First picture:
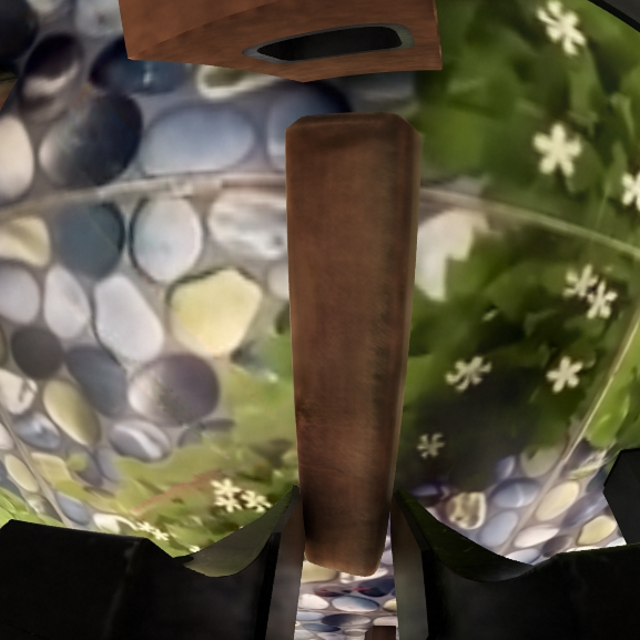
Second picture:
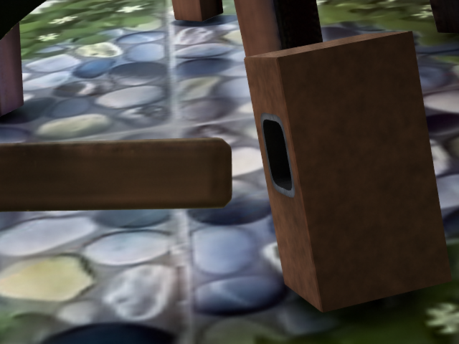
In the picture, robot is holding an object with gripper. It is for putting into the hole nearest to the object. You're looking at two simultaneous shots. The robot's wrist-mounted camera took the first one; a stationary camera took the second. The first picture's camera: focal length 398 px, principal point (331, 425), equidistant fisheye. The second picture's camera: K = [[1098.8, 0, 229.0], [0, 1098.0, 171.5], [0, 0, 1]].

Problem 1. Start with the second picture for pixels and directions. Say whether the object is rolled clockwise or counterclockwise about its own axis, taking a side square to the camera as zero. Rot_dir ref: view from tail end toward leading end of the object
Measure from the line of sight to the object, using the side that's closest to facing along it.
clockwise

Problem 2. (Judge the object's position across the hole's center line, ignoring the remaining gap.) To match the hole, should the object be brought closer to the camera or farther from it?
Farther

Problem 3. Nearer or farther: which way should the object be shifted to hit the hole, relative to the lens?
Farther

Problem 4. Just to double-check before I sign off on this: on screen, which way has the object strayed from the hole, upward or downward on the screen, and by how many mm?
Downward, 2.6 mm

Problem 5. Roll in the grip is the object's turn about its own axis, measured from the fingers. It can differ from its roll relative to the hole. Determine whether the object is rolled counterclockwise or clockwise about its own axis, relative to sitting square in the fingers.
counterclockwise

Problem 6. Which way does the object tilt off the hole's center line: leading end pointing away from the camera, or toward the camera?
toward

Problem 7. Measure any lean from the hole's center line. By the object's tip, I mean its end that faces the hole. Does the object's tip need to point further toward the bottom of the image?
No

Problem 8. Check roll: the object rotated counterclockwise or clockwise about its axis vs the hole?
counterclockwise

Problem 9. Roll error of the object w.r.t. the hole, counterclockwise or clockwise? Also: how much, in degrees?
counterclockwise, 3°
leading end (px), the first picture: (356, 121)
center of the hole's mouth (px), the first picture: (332, 44)
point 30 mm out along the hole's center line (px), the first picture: (347, 158)
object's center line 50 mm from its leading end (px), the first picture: (352, 310)
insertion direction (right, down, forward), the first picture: [-0.12, -0.74, -0.66]
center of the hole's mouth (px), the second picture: (277, 154)
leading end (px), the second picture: (227, 172)
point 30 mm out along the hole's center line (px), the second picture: (201, 170)
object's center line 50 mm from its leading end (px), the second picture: (93, 173)
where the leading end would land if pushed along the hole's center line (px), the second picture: (279, 160)
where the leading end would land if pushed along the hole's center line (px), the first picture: (346, 44)

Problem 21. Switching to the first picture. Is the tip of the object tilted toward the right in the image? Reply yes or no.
yes

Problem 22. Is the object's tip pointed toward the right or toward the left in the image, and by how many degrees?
Toward the right, 7°
